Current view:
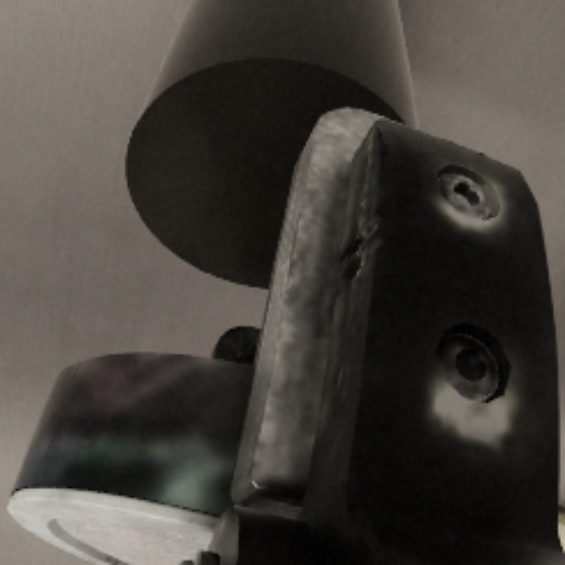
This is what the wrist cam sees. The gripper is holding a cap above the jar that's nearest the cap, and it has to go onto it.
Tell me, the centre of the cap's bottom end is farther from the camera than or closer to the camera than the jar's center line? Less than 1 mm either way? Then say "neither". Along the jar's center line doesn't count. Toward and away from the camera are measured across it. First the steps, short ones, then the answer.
Leading end at (238, 455), jar at (273, 191)
Gap along the axis ≈ 36.8 mm
Pushed straight on, it lands at (272, 210)
Its miss has a component of 19.3 px farther from the camera
Scale that way ≈ 5.51 px/mm
Offset = 19.3 / 5.51 = 3.5 mm
=> Farther
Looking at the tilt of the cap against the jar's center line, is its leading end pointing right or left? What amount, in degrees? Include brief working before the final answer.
Leading end at (238, 455)
10 mm back along its center line: (215, 548)
If it were straight, that would be at (225, 547)
The difference has a component of 9.8 px left
At about 10.36 px/mm, that's 9.8 / 10.36 = 0.9 mm
Its tail end leans asin(0.9 / 10) = 5° that way, so its leading end points right
=> 5 degrees right
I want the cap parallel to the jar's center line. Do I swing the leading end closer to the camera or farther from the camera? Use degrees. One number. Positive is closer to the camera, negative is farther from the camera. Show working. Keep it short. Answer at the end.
Leading end at (238, 455)
10 mm back along its center line: (215, 548)
If it were straight, that would be at (225, 547)
The difference has a component of 3.3 px farther from the camera
At about 3.06 px/mm, that's 3.3 / 3.06 = 1.1 mm
Its tail end leans asin(1.1 / 10) = 6° that way, so its leading end points closer to the camera
=> -6
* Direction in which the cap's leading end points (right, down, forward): [0.23, -0.84, 0.48]
